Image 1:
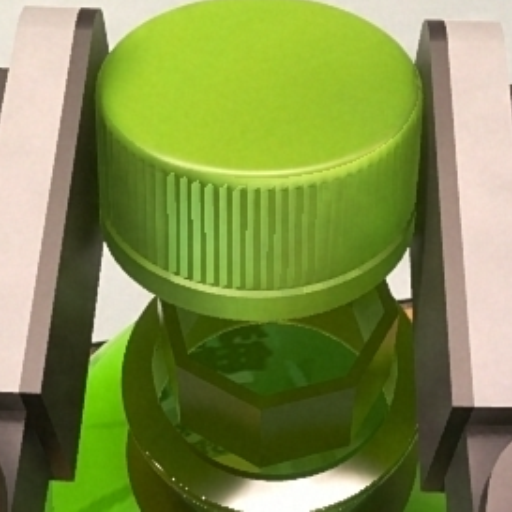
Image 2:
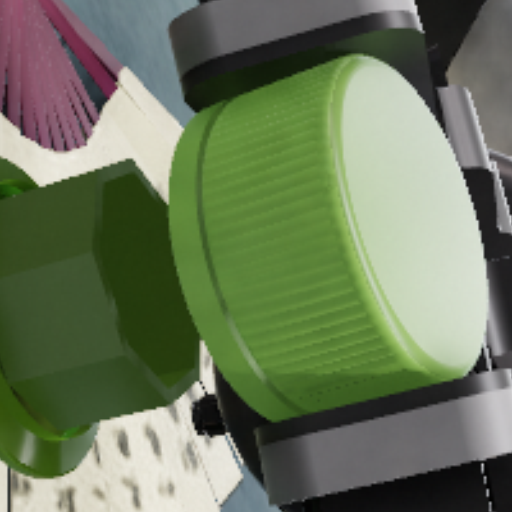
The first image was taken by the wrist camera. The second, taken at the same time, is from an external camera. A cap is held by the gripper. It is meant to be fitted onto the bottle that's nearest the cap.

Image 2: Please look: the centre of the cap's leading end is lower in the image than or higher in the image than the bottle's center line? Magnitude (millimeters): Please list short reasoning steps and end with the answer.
Leading end at [266, 264], bottle at [151, 277]
Gap along the axis ≈ 12.2 mm
Pushed straight on, it lands at [146, 297]
Its miss has a component of 17.6 px toward the bottom of the picture
Scale that way ≈ 10.53 px/mm
Offset = 17.6 / 10.53 = 1.7 mm
So: Lower, 1.7 mm
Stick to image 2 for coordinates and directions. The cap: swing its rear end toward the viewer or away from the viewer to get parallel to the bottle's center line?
Away
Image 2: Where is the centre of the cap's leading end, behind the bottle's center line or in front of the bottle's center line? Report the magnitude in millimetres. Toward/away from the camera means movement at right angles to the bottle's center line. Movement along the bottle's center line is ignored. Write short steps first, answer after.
Image 2: leading end at [266, 264], bottle at [151, 277]
Image 1: leading end at [258, 208], bottle at [277, 299]
Let g be the gap along the axis, d the offset away from image 2's camera, and s the offset downward in image 2
s ≈ 1.7 mm
In image 2 it looks 10.4 mm out along the axis: 0.93 g + 0.37 d = 10.4
In image 1 it looks 8.6 mm out along the axis: 0.55 g - 0.82 d - 0.16 s = 8.6
Solving: g = 12.2 mm, d = -2.6 mm
So: In front, 2.6 mm
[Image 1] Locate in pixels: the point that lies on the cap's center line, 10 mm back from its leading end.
[259, 125]
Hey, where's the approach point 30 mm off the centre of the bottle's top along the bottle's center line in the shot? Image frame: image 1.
[283, 104]
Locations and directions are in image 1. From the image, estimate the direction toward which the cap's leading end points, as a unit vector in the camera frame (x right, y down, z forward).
[-0.02, 0.83, 0.56]
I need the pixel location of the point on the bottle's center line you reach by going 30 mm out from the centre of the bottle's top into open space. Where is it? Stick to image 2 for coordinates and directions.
[451, 190]
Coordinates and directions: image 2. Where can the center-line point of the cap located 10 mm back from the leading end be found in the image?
[361, 232]
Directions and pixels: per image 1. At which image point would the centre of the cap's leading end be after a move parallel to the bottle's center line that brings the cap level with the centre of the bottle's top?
[257, 280]
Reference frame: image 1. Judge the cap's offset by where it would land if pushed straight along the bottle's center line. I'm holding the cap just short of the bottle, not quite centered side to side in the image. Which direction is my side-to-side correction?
Rightward.
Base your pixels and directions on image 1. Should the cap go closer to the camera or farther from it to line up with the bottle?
Closer
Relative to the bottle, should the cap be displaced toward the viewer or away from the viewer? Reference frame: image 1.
Toward the viewer
